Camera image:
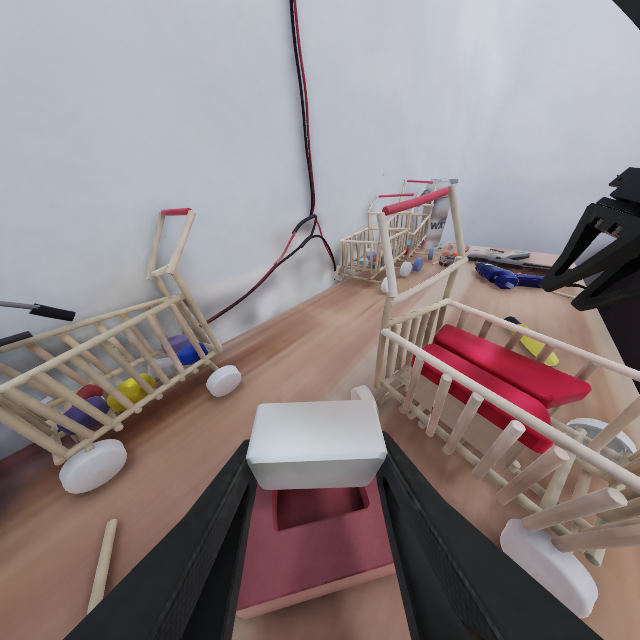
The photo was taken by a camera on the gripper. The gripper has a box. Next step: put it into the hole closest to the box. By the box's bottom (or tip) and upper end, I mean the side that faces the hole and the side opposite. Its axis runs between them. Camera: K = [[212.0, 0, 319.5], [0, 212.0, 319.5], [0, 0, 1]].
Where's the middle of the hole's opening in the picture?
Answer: [319, 492]
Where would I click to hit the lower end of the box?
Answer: [316, 460]
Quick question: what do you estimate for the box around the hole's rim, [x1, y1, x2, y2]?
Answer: [271, 459, 371, 532]
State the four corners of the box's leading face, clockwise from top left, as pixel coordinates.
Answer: [271, 438], [360, 434], [370, 487], [263, 491]
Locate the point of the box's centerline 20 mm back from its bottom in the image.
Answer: [315, 441]
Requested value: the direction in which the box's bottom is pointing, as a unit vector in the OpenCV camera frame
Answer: [0.03, 0.81, 0.59]
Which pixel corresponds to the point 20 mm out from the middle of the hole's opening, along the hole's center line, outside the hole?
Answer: [317, 475]
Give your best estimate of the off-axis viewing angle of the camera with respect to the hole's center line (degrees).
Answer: 19 degrees
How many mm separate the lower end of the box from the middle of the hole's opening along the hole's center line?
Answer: 36 mm
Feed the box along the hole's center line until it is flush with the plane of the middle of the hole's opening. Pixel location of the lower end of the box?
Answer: [319, 492]
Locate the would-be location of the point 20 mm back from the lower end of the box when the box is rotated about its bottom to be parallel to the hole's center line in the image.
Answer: [314, 437]
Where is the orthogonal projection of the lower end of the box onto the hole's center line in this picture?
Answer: [316, 460]
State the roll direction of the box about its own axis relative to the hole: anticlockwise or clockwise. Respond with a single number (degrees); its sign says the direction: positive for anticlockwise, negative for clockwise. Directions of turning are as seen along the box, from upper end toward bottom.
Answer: -9
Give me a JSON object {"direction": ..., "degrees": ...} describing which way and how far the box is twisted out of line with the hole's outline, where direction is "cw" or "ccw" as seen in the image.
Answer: {"direction": "cw", "degrees": 9}
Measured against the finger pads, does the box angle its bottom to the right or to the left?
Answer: right
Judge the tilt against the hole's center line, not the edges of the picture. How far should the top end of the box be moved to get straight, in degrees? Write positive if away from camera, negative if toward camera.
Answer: +5°
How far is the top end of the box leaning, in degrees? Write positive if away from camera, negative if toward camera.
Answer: -5°
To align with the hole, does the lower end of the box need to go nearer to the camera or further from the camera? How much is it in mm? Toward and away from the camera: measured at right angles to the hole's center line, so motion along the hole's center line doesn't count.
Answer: 0 mm
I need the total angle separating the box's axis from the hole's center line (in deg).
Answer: 5 degrees
